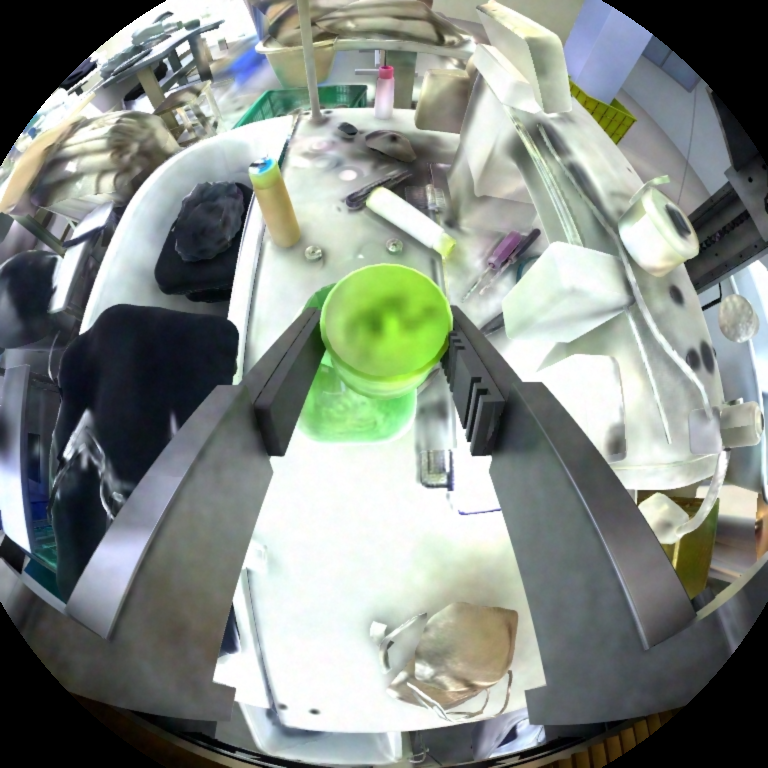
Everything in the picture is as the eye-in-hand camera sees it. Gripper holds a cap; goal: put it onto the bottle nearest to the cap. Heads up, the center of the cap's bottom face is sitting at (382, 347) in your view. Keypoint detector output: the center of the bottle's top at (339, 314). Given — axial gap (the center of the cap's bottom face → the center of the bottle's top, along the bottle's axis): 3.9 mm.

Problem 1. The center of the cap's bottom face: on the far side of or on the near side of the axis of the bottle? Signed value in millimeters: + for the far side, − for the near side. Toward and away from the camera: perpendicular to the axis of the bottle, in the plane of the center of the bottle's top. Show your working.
Bottom at (382, 347), bottle at (339, 314)
Gap along the axis ≈ 3.9 mm
Pushed straight on, it lands at (381, 351)
Its miss has a component of 39.9 px to the near side
Scale that way ≈ 2.51 px/mm
Offset = 39.9 / 2.51 = 15.9 mm
Answer: -15.9
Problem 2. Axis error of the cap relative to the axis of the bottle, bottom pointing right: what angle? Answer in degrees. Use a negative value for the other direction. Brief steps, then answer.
Bottom at (382, 347)
30 mm back along its center line: (380, 314)
If it were straight, that would be at (387, 311)
The difference has a component of 7.7 px left
At about 3.87 px/mm, that's 7.7 / 3.87 = 2.0 mm
Its tail end leans asin(2.0 / 30) = 4° that way, so its bottom points right
Answer: +4
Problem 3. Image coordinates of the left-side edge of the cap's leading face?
(330, 352)
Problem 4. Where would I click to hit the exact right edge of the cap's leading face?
(434, 343)
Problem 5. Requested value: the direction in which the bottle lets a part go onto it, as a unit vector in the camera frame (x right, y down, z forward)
[-0.05, 0.20, 0.98]
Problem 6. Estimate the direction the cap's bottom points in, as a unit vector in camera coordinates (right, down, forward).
[0.02, 0.17, 0.99]
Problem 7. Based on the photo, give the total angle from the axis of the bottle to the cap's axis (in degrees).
4
